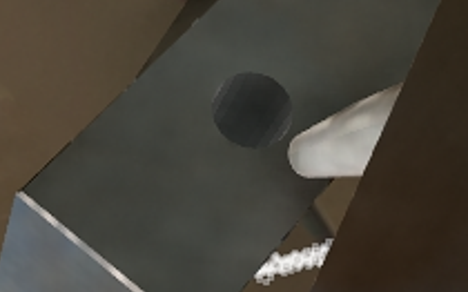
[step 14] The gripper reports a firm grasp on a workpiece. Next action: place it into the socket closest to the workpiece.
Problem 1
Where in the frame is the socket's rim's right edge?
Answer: (293, 116)
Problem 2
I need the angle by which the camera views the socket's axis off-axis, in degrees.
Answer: 26
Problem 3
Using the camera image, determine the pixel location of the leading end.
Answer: (308, 154)
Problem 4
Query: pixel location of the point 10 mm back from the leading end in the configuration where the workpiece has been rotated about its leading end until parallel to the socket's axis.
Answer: (330, 126)
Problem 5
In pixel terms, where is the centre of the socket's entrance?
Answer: (252, 109)
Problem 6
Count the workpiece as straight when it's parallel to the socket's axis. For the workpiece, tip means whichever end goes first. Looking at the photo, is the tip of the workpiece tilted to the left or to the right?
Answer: To the left.
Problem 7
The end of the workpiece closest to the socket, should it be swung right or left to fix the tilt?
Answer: It should be swung right.
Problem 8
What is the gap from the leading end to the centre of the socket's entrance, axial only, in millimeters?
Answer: 2.2
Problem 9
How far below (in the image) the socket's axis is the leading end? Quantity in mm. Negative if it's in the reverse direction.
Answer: 6.0
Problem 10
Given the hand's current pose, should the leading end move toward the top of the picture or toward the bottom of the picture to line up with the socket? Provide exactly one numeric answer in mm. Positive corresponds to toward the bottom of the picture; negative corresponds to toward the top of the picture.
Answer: -6.0
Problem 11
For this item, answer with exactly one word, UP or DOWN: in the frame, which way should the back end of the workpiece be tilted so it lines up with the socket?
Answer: UP
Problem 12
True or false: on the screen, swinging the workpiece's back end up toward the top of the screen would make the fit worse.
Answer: False
